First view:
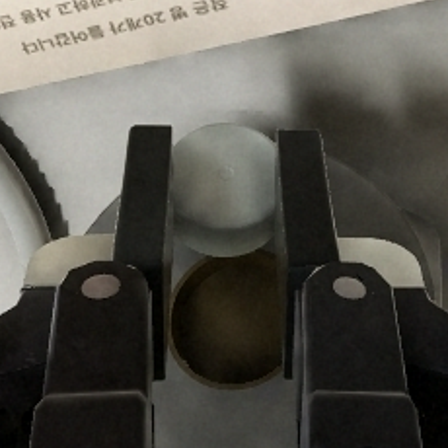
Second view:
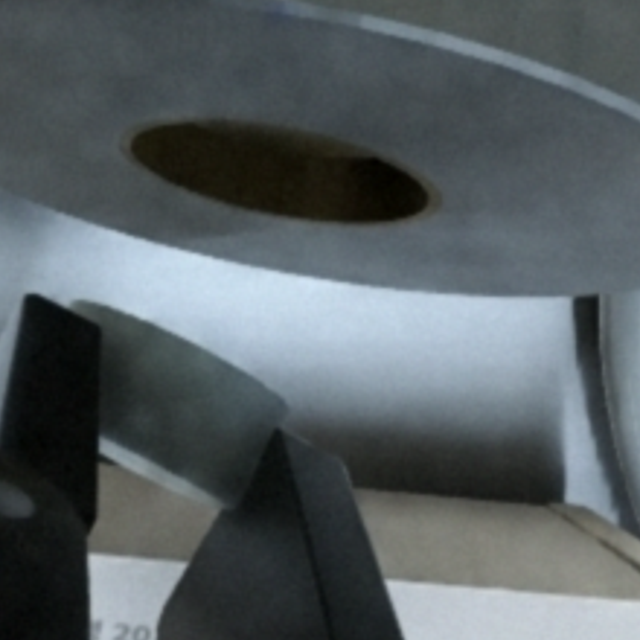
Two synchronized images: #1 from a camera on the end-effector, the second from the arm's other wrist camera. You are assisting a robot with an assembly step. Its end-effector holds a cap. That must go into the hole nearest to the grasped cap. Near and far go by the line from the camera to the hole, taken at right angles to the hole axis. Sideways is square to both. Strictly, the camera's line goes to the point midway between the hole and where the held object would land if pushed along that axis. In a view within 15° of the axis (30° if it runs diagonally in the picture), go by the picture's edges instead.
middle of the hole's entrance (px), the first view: (236,315)
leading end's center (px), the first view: (224,201)
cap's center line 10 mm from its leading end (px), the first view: (225,173)
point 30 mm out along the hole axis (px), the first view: (196,255)
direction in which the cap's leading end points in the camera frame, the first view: [-0.07, 0.58, 0.81]
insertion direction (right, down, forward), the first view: [0.17, 0.51, 0.84]
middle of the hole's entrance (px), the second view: (276,176)
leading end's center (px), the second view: (179,356)
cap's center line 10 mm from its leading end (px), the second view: (130,459)
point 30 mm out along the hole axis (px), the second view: (207,549)
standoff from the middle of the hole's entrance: 14 mm
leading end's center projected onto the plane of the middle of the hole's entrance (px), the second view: (208,209)
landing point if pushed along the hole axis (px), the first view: (240,231)
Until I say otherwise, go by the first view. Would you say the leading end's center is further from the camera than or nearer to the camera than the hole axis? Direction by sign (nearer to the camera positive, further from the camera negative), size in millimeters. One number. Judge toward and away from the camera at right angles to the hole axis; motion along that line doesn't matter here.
-14
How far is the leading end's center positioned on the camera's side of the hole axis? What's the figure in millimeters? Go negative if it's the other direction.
-14
